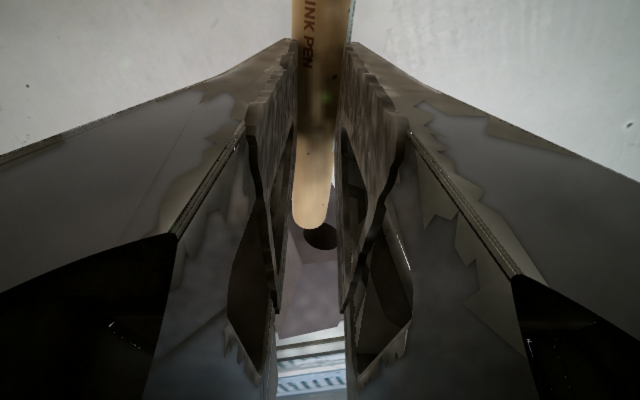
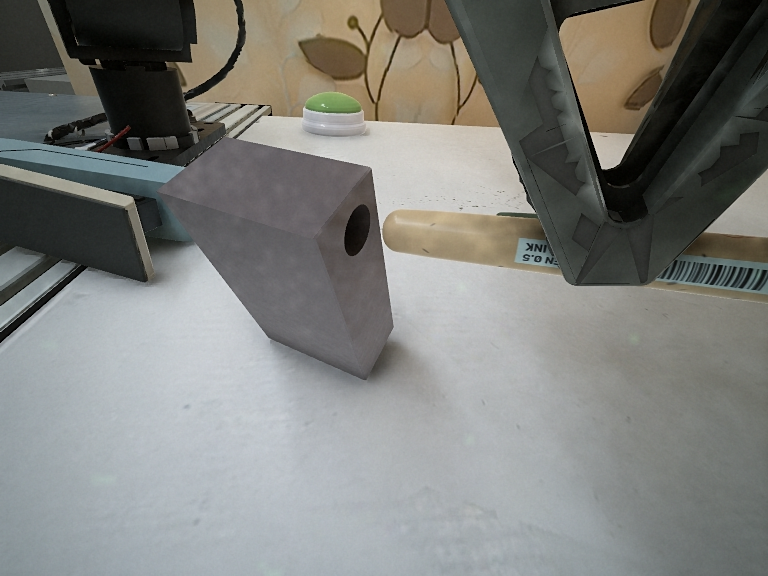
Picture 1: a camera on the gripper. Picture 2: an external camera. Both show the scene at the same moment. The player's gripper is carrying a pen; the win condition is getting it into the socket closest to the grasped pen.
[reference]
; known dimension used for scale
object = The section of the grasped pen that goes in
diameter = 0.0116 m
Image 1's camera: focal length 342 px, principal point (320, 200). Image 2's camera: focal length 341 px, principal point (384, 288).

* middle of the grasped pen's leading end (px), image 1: (308, 222)
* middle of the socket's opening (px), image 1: (322, 235)
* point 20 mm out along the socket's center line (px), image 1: (337, 188)
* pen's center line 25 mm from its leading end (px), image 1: (312, 159)
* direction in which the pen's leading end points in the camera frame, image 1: [-0.07, 0.71, 0.71]
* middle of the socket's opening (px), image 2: (358, 230)
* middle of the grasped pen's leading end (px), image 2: (384, 229)
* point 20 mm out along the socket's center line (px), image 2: (438, 253)
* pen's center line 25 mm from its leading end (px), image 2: (489, 240)
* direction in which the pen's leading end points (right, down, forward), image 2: [-0.96, -0.15, 0.25]
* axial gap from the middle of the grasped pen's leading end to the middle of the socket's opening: 4 mm
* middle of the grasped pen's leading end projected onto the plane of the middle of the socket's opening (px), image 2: (368, 225)
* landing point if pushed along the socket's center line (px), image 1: (306, 231)

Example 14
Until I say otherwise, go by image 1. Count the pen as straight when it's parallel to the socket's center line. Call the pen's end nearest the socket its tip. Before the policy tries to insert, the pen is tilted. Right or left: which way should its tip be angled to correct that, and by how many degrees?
Left, 8 degrees

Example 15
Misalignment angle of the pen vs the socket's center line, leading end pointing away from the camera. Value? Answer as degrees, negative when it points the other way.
7

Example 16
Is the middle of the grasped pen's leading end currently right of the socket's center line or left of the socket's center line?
left

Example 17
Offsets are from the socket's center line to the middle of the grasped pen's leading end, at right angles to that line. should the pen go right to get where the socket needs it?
yes

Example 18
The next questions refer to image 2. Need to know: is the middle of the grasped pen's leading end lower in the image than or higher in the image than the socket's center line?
higher
